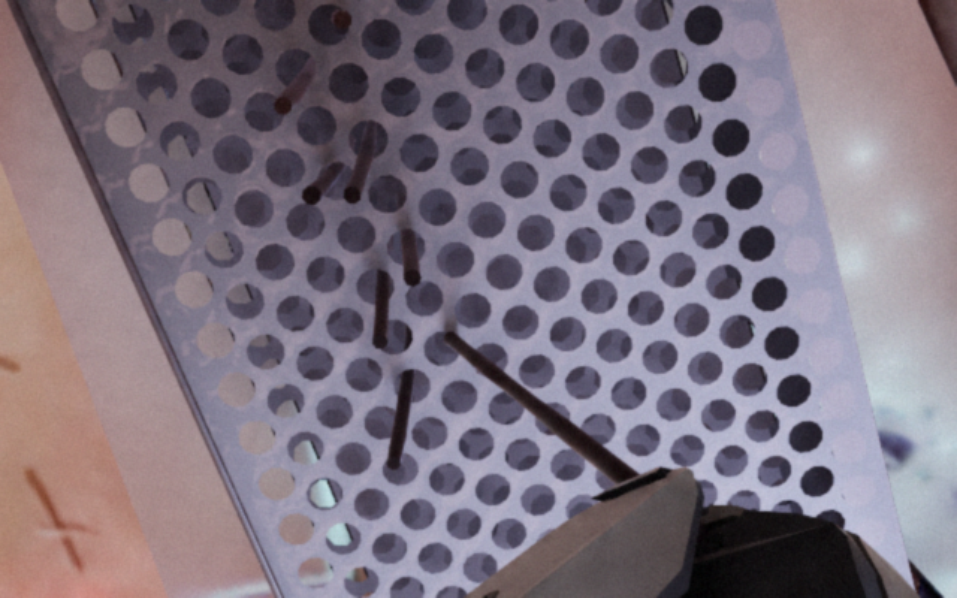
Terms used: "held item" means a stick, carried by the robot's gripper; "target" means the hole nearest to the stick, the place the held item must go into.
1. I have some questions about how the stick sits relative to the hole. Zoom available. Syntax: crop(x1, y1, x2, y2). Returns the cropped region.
crop(370, 270, 520, 420)
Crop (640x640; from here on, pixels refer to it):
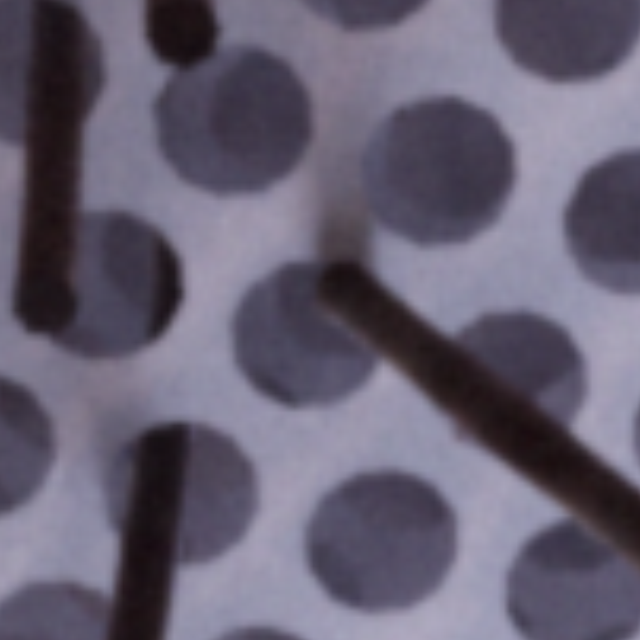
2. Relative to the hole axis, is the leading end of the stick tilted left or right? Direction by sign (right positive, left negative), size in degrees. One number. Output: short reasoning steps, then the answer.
Leading end at (344, 291)
30 mm back along its center line: (502, 417)
If it were straight, that would be at (379, 507)
The difference has a component of 134.7 px right
At about 22.33 px/mm, that's 134.7 / 22.33 = 6.0 mm
Its rear end leans asin(6.0 / 30) = 12° that way, so its leading end points left
Answer: -12
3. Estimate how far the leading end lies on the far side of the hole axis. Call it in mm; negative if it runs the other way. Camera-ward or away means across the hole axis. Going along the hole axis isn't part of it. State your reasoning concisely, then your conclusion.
Leading end at (344, 291), hole at (308, 334)
Gap along the axis ≈ 0.9 mm
Pushed straight in, it lands at (343, 285)
Its miss has a component of 43.5 px toward the camera
Scale that way ≈ 18.65 px/mm
Offset = 43.5 / 18.65 = 2.3 mm
Answer: -2.3
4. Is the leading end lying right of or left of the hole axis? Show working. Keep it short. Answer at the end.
Leading end at (344, 291), hole at (308, 334)
Gap along the axis ≈ 0.9 mm
Pushed straight in, it lands at (343, 285)
Its miss has a component of 41.8 px right
Scale that way ≈ 19.54 px/mm
Offset = 41.8 / 19.54 = 2.1 mm
Answer: Right
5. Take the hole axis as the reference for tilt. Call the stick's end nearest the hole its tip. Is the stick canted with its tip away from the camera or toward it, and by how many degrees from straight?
Tip away from the camera, 6°
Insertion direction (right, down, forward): [-0.08, -0.28, 0.96]
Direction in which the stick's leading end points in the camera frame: [-0.26, -0.15, 0.95]
